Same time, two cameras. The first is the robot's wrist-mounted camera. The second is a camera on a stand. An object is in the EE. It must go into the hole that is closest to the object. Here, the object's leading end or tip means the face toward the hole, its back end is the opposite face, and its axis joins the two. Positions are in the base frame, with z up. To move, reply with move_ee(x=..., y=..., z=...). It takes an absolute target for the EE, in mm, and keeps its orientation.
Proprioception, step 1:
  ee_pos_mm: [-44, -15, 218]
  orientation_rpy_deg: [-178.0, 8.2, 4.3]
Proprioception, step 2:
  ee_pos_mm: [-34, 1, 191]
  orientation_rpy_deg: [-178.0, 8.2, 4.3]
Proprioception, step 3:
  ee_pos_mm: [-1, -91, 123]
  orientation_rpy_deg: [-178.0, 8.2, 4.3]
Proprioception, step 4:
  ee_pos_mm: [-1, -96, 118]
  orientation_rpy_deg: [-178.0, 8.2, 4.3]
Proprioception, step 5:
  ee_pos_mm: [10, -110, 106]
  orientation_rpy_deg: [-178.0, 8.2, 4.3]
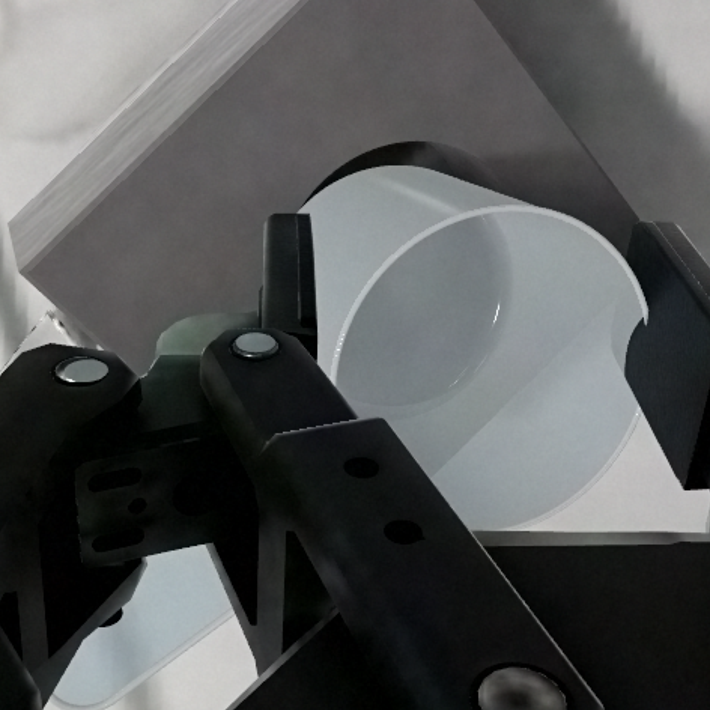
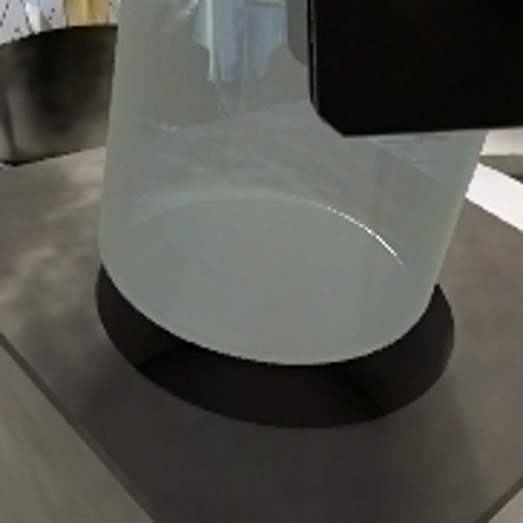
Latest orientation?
[-178.0, 8.2, 4.3]
